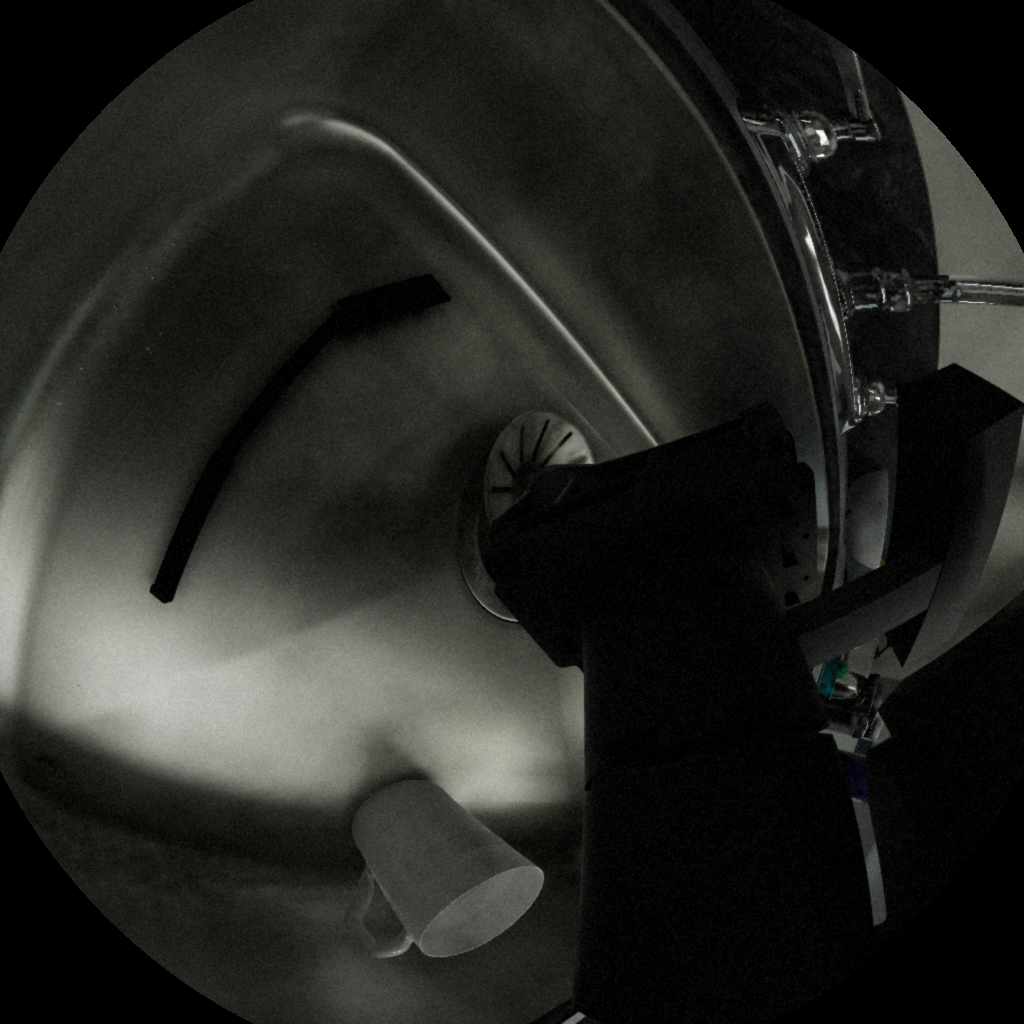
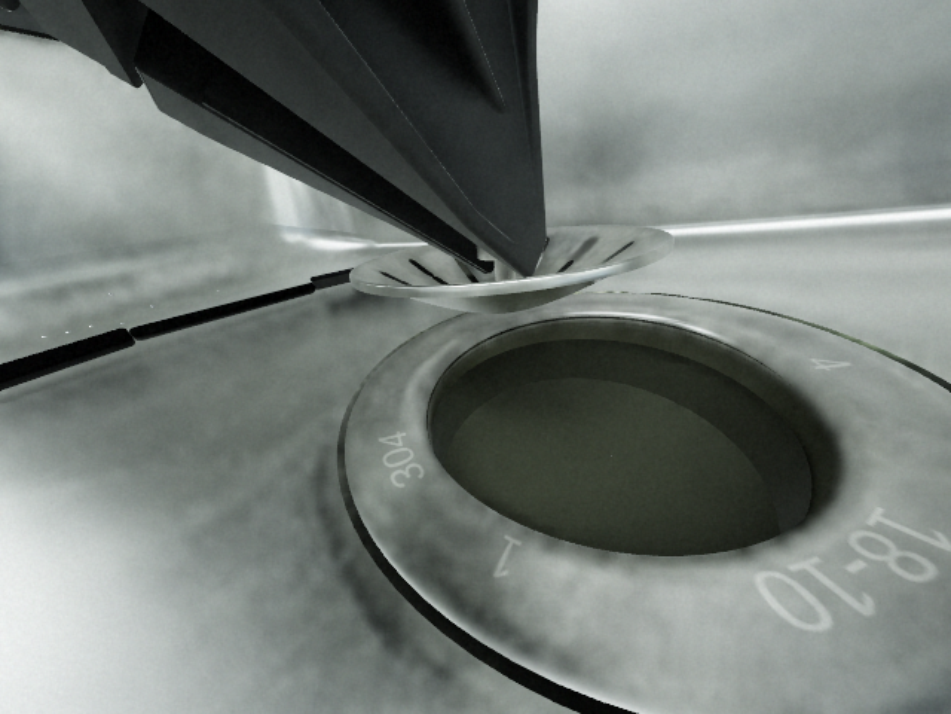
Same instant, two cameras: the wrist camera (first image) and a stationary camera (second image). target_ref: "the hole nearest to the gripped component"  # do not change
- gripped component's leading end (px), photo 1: [530, 487]
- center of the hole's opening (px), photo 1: [541, 528]
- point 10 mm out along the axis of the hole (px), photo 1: [553, 530]
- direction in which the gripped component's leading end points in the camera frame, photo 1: [-0.65, -0.08, 0.76]
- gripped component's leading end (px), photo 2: [505, 302]
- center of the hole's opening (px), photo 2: [587, 360]
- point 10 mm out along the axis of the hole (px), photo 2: [589, 322]
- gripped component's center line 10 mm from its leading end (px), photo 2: [502, 269]
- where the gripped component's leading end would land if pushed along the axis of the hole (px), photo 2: [507, 329]
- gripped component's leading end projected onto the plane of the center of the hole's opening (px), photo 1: [519, 487]

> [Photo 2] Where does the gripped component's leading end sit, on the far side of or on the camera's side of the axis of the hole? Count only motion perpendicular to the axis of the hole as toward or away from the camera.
far side

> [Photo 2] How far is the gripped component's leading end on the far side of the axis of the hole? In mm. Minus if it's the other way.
22

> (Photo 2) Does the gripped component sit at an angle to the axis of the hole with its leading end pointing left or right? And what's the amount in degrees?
left, 1°

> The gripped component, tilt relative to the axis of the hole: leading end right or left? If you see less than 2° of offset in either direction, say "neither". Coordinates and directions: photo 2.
neither

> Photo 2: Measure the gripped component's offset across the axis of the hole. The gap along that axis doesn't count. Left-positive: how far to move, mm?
-21 mm

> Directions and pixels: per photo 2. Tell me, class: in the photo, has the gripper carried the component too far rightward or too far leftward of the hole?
It has carried it too far leftward.

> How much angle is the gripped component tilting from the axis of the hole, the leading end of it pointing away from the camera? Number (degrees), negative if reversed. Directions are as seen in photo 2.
0

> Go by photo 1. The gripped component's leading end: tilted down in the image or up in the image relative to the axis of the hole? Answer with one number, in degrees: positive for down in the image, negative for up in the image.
0
